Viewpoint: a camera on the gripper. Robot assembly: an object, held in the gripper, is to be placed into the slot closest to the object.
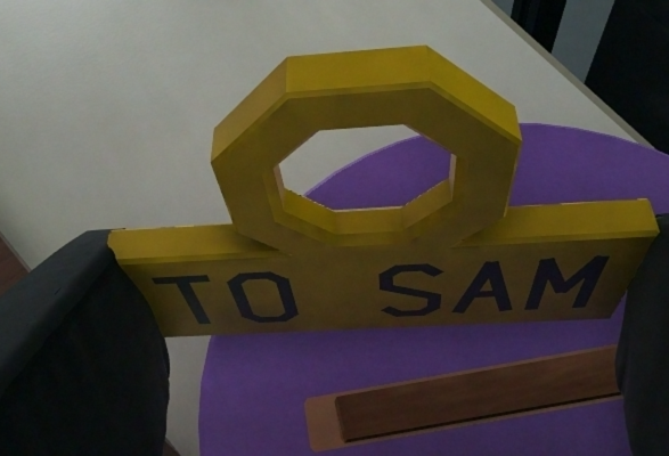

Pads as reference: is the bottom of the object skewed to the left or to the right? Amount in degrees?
0°
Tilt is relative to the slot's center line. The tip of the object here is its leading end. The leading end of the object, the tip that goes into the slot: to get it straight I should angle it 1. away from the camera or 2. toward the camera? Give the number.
1
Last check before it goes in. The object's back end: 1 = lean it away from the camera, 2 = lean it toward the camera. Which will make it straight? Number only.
2
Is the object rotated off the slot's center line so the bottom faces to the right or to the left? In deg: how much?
1° right
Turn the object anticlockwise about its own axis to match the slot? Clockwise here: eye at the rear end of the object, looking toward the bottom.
Yes
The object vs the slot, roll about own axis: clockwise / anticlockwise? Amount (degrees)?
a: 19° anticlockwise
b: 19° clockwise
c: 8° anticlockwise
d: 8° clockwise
d
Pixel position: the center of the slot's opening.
(533, 385)
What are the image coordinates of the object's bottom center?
(375, 313)
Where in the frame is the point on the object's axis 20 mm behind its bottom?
(367, 211)
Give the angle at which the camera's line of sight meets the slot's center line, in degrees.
21
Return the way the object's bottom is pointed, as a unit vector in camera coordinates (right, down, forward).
[0.12, 0.55, 0.83]
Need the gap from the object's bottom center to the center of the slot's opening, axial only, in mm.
19.9
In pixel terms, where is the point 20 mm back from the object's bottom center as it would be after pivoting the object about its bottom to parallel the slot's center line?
(369, 218)
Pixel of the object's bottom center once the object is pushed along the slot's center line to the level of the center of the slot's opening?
(379, 374)
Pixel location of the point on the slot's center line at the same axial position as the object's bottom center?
(564, 325)
